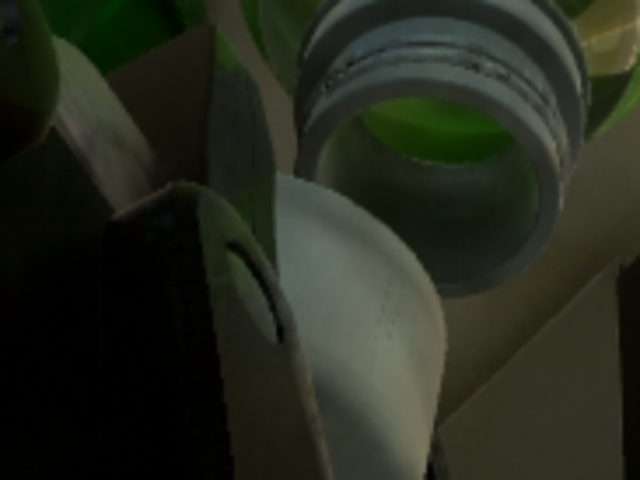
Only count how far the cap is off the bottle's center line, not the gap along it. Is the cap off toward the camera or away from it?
away
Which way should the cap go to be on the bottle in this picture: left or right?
right
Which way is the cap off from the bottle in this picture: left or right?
left
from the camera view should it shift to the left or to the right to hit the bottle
to the right
